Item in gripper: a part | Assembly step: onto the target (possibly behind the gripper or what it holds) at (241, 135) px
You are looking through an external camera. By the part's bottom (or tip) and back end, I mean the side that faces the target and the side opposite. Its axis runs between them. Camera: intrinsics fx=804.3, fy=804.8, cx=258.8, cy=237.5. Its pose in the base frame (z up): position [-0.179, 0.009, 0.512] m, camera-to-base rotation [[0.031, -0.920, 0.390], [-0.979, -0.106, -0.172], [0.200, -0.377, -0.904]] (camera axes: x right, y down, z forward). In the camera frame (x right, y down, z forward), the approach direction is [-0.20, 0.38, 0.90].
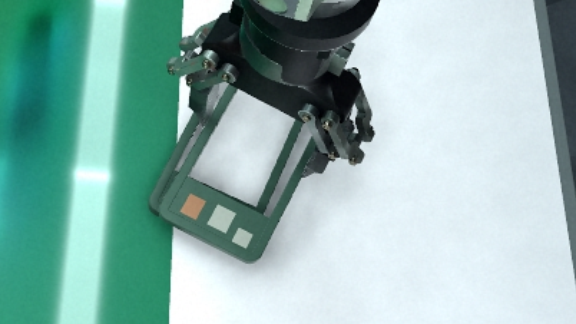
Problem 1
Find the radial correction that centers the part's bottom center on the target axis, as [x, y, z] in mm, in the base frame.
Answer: [12.7, 10.5, 0.0]
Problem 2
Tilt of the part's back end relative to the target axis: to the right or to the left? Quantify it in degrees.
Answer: 2° left
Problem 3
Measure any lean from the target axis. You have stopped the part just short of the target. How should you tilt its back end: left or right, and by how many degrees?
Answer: Right, 2°
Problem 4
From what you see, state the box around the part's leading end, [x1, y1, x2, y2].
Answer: [154, 31, 352, 268]
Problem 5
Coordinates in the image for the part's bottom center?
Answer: [257, 144]
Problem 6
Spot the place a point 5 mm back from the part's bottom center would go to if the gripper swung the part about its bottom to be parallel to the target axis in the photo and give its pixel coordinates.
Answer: [259, 140]
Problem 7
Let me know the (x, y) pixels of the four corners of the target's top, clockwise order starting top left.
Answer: [235, 30], [326, 72], [247, 252], [144, 205]
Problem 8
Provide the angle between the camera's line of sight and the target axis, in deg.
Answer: 31
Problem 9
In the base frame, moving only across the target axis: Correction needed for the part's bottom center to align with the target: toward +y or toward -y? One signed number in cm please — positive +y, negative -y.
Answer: 1.05
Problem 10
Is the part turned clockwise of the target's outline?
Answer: Yes.
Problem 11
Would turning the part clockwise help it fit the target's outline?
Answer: No.
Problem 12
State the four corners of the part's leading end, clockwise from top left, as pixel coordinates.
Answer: [260, 31], [352, 77], [255, 268], [154, 216]
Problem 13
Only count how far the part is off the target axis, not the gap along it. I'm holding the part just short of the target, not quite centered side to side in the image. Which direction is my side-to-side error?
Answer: Rightward.
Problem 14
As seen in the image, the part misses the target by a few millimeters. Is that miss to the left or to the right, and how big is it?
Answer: To the right, 13.6 mm
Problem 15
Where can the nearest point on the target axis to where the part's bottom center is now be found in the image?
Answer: [244, 126]
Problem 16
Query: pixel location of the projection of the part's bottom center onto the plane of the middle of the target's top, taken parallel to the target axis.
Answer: [254, 152]
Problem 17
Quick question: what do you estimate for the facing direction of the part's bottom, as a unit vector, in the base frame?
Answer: [0.10, -0.07, -0.99]
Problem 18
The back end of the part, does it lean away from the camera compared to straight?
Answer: No
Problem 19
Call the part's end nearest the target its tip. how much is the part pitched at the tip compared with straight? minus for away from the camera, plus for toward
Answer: -7°
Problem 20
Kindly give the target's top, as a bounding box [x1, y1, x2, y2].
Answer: [144, 30, 326, 252]
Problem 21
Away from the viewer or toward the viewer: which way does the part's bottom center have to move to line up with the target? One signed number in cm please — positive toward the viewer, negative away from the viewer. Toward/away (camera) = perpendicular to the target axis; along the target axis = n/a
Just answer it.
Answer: -0.93
